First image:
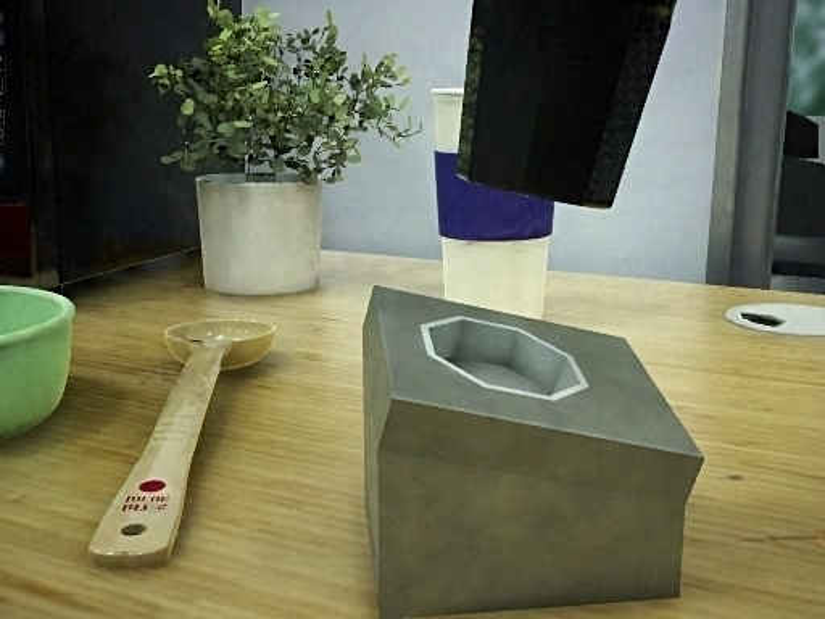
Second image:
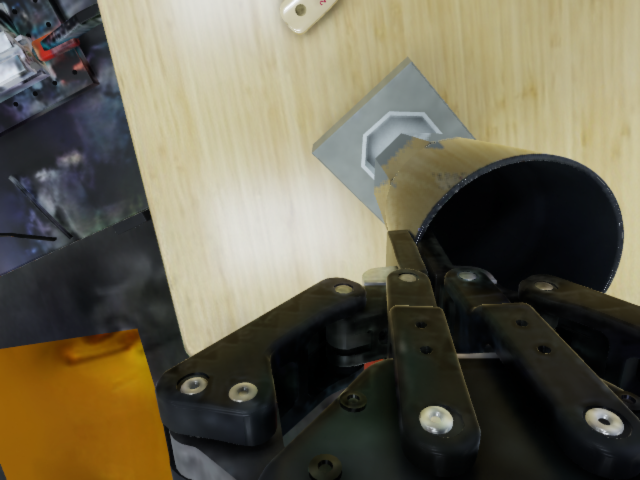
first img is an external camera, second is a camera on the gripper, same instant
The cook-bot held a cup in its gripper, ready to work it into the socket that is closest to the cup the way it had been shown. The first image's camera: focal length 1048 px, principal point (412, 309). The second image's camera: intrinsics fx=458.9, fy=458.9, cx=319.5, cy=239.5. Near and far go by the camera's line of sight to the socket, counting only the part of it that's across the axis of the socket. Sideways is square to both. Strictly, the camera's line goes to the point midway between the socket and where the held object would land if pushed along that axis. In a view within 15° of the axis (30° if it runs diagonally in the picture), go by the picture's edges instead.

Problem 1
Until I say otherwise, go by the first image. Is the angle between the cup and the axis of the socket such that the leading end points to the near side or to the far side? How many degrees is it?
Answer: 10° to the near side
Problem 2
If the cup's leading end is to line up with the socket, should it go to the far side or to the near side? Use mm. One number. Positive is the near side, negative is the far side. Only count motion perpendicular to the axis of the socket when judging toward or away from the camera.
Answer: 3.0
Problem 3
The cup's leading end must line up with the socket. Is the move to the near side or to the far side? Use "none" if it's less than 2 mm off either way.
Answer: near side
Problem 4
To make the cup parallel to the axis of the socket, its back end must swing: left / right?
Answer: right
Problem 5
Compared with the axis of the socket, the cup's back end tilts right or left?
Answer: left
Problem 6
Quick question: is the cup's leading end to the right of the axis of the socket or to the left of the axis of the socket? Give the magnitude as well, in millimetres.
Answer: 7.8 mm left
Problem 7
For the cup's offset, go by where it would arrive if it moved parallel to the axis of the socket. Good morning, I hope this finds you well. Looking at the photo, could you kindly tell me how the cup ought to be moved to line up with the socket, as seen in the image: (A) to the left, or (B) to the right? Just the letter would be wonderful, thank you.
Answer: B
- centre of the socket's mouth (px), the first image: (503, 355)
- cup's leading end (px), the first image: (531, 193)
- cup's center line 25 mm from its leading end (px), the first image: (548, 120)
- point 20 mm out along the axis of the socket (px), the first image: (519, 305)
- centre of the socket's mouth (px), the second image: (402, 152)
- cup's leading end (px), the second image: (414, 174)
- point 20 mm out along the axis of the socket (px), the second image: (405, 162)
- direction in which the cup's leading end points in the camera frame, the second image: [-0.09, -0.38, 0.92]
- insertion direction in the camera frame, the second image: [0.03, -0.53, 0.85]
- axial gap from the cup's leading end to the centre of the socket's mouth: 58.6 mm
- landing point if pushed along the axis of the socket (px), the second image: (402, 141)
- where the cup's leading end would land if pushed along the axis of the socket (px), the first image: (483, 345)
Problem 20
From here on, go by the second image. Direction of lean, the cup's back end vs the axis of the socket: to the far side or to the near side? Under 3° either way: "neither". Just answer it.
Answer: near side
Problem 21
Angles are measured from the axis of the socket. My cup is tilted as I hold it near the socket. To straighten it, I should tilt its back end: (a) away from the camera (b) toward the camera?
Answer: a
